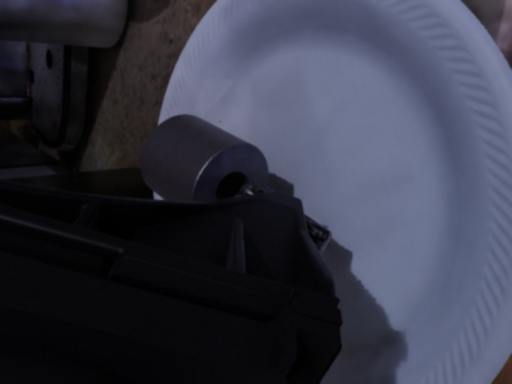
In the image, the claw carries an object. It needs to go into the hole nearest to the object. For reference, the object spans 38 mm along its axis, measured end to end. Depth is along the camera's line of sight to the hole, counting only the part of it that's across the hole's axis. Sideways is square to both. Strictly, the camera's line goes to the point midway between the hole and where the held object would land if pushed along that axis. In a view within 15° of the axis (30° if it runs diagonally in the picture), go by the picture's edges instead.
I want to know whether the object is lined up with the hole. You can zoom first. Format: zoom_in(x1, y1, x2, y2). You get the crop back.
zoom_in(160, 120, 350, 310)
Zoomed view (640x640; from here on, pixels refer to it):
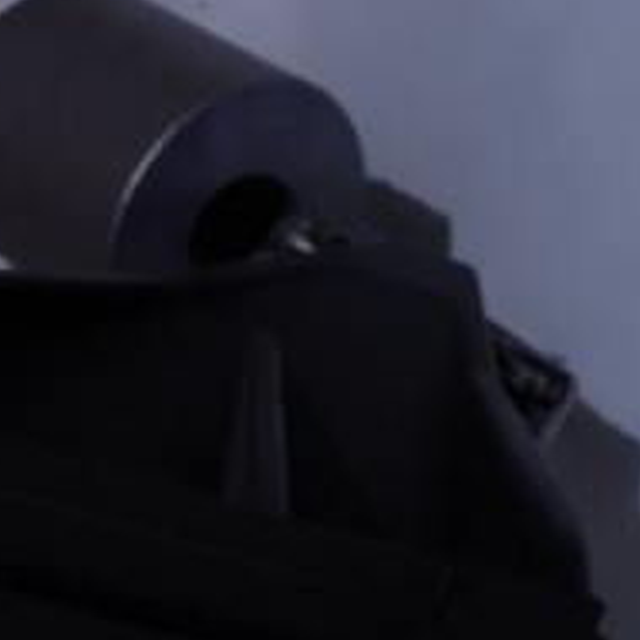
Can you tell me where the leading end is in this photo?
(275, 257)
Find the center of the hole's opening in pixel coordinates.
(245, 235)
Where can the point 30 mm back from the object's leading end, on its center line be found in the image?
(487, 395)
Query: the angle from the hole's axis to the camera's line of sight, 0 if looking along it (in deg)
47.2°
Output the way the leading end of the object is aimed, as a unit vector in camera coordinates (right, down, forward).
[-0.80, -0.51, 0.30]
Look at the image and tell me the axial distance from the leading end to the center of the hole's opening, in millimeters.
6.1 mm
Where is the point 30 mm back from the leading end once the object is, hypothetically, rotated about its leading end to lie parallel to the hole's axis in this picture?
(455, 371)
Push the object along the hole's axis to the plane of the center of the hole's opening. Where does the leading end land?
(243, 237)
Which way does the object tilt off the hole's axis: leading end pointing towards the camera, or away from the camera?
Towards
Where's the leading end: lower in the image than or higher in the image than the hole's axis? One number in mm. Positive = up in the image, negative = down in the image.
-0.2
